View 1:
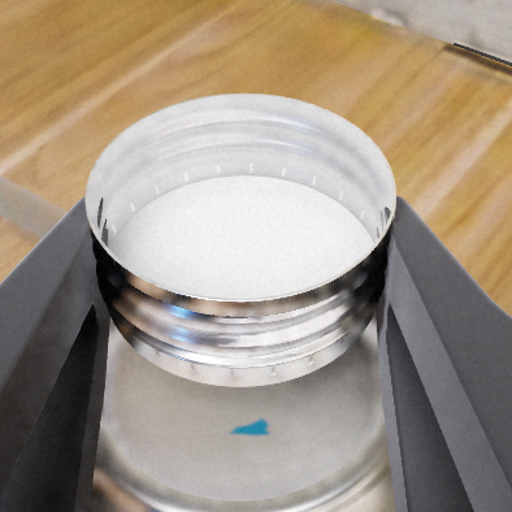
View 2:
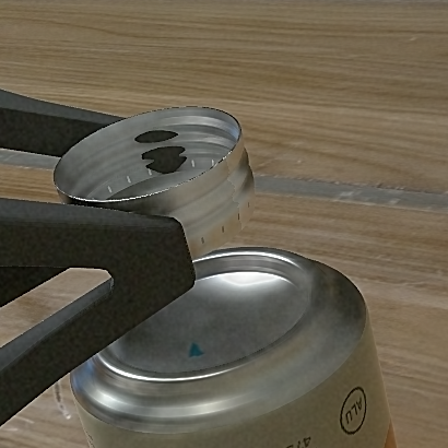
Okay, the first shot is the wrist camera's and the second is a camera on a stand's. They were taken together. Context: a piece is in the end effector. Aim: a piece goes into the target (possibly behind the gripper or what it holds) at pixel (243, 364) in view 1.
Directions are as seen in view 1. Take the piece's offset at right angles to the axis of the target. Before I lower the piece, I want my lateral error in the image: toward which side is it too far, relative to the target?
The right.

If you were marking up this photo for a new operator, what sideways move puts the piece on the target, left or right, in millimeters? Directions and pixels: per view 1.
Left, 0.6 mm

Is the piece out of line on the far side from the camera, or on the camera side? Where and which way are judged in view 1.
On the camera side, 2.7 mm.

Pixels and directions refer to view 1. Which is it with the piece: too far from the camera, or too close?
Too close to the camera, 2.7 mm.

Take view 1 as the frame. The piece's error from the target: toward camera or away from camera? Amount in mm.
Toward camera, 2.7 mm.
